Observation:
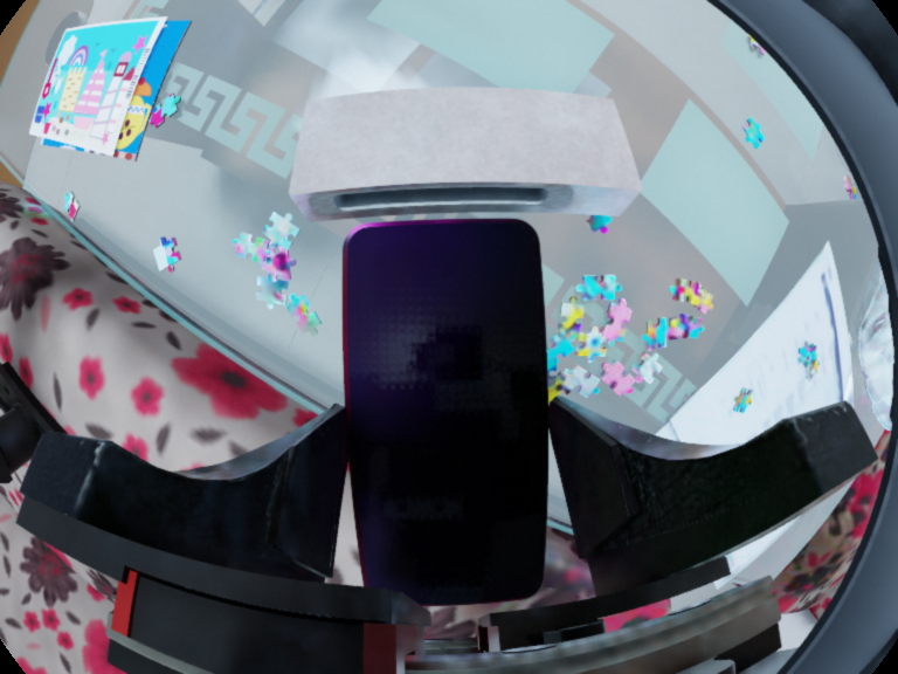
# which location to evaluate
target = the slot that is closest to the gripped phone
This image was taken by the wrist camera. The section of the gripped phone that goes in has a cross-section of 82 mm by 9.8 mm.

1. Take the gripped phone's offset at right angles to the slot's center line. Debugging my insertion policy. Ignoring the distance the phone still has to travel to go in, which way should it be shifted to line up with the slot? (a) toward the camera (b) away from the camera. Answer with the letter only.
a
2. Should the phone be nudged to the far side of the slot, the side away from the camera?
No
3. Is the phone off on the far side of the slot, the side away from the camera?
Yes
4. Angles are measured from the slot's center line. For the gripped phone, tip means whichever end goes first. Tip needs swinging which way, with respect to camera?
Away from the camera.
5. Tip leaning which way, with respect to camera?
Toward the camera.
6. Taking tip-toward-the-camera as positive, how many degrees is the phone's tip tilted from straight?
7 degrees
